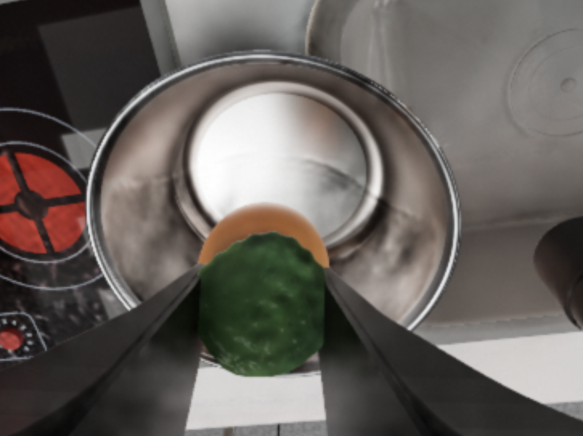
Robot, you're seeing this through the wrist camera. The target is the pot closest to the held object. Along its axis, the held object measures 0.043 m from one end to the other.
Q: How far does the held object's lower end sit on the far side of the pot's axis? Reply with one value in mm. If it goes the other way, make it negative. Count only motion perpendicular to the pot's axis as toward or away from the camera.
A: 4.5
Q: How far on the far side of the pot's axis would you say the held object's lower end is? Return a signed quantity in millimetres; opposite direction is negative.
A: 4.5
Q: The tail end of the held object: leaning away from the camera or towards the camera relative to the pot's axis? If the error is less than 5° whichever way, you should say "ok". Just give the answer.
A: towards
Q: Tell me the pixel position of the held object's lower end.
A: [265, 261]
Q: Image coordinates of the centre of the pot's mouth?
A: [268, 234]
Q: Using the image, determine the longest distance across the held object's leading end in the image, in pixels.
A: 121 px
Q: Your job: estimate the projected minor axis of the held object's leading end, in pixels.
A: 119 px
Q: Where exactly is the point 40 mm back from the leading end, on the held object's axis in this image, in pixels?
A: [258, 305]
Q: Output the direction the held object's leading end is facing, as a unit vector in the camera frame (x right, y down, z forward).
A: [0.00, 0.04, 1.00]
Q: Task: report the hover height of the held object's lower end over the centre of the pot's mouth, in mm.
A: 7.7 mm
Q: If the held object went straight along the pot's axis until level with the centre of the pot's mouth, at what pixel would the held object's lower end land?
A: [267, 246]
